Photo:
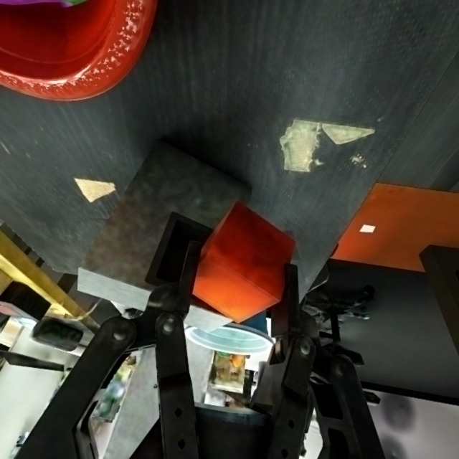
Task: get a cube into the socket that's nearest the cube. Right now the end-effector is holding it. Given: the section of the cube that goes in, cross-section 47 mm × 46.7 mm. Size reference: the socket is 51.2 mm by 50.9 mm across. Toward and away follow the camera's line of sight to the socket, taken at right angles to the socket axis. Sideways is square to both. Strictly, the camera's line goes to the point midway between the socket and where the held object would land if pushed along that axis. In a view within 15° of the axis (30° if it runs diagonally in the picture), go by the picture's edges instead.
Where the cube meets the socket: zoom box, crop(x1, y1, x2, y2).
crop(110, 170, 350, 410)
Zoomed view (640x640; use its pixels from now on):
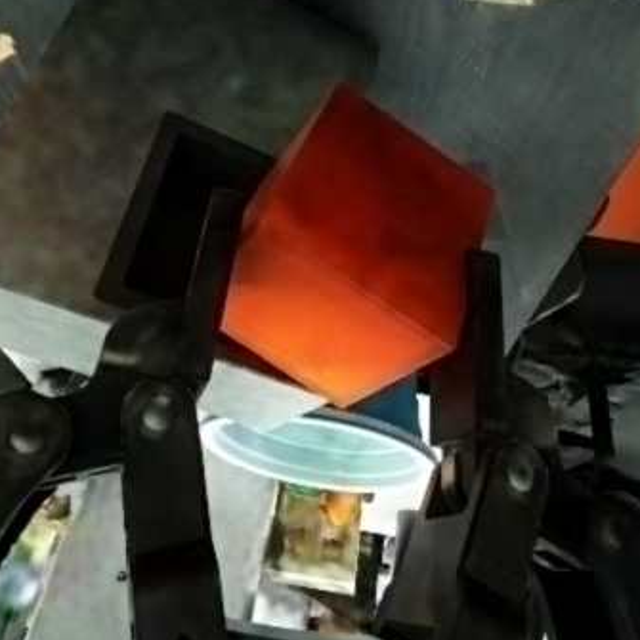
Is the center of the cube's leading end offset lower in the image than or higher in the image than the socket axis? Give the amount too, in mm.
21.3 mm lower
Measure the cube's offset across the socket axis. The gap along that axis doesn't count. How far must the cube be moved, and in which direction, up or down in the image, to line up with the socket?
21.3 mm up
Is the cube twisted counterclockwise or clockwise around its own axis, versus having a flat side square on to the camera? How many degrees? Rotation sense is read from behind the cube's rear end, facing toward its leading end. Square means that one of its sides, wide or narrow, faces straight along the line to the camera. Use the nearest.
19.5 degrees counterclockwise
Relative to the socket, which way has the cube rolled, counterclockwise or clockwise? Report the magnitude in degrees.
14.3 degrees clockwise
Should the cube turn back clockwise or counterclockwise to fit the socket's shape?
counterclockwise
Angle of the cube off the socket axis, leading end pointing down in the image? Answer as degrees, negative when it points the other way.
1.1
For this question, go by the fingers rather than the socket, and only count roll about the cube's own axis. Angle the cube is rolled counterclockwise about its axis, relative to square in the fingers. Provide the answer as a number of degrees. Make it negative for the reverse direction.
-17.7
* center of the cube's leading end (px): (299, 286)
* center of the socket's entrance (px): (239, 236)
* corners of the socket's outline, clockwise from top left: (179, 130), (331, 197), (305, 351), (120, 285)
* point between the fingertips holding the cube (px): (349, 227)
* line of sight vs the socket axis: 33.7 degrees
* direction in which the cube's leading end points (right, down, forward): [-0.46, 0.52, 0.72]
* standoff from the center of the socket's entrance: 6.9 mm
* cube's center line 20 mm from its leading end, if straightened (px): (335, 257)
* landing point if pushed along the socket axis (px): (288, 295)
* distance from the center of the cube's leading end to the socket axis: 21.4 mm
